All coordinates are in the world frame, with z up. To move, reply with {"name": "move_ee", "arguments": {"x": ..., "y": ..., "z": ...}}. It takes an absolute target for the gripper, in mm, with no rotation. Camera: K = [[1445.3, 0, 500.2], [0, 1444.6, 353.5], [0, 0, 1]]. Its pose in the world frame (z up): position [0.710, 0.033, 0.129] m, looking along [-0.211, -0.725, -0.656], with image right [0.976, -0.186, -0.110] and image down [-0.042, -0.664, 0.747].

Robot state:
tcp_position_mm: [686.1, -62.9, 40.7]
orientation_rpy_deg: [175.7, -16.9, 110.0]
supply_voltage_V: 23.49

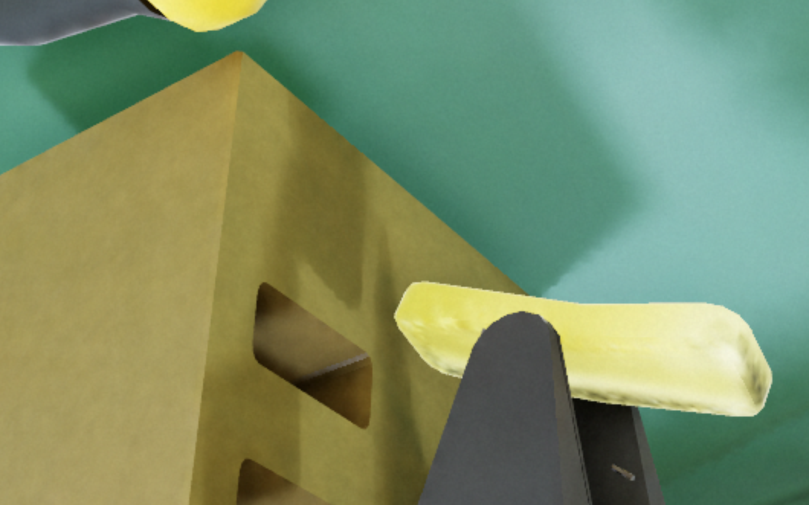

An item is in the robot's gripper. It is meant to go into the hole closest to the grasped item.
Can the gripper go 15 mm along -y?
{"name": "move_ee", "arguments": {"x": 686.1, "y": -77.9, "z": 40.7}}

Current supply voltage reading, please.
23.49 V
